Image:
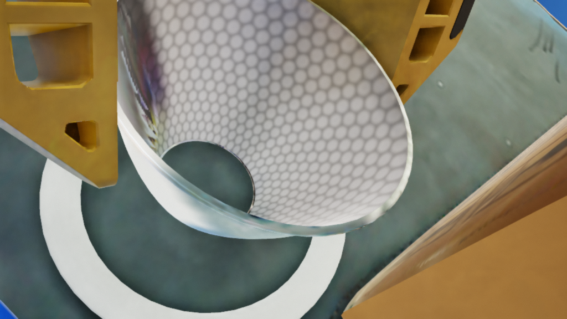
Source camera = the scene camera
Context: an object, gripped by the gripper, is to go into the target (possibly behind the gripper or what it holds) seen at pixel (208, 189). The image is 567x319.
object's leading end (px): (207, 182)
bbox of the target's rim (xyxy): [76, 89, 321, 316]
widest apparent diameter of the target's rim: 251 px
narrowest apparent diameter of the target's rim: 220 px
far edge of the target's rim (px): (247, 102)
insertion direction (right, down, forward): [-0.32, 0.49, 0.81]
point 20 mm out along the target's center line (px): (223, 156)
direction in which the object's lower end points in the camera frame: [-0.44, 0.54, 0.71]
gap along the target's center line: 4 mm
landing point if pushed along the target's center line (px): (204, 187)
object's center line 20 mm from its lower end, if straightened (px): (222, 147)
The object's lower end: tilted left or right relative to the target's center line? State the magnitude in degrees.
6° left
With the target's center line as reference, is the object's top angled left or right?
right
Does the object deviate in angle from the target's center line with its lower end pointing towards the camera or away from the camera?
towards
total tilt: 10°
